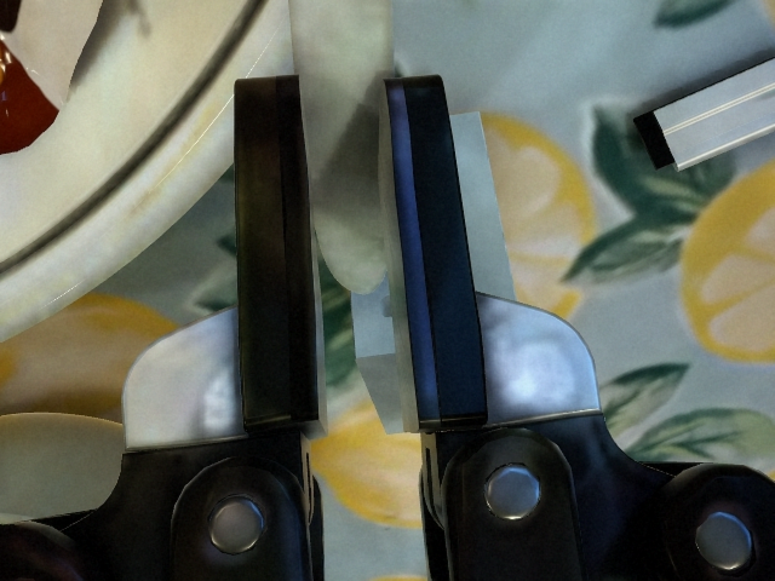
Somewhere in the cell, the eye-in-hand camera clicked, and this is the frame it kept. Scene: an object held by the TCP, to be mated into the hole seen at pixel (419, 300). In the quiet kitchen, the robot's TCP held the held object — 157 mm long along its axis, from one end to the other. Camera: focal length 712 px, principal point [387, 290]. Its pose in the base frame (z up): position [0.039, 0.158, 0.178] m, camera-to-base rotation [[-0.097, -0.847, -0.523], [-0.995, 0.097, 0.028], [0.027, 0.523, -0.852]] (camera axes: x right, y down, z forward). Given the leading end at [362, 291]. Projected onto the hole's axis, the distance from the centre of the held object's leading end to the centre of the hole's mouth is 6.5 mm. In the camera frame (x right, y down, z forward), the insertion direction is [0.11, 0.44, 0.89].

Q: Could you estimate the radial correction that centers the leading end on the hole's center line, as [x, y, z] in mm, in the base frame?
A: [0.3, -9.9, 0.2]
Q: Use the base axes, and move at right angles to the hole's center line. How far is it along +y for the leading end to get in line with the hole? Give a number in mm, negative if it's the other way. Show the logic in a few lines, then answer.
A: Move right ≈ 9.8 mm, along [0.10, -0.99, -0.09]
Move to the far side ≈ -1.3 mm, along [0.52, 0.13, -0.85]
y: 9.8 × -0.99 + -1.3 × 0.13 = -9.9 mm
Answer: -9.9
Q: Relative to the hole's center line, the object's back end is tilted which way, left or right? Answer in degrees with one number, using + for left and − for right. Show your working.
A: Leading end at [362, 291]
50 mm back along its center line: [343, 99]
If it were straight, that would be at [303, 104]
The difference has a component of 40.5 px right
At about 8.53 px/mm, that's 40.5 / 8.53 = 4.7 mm
Its back end leans asin(4.7 / 50) = 5° that way, so its leading end points left
Answer: -5
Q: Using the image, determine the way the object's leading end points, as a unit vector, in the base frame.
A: [-0.85, 0.06, -0.52]
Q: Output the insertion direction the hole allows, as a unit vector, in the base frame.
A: [-0.85, -0.04, -0.53]
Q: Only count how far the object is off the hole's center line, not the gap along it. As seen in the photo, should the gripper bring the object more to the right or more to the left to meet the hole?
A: It should bring it more to the right.
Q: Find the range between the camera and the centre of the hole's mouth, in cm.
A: 13.3 cm
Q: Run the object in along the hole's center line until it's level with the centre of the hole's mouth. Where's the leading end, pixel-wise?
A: [367, 306]
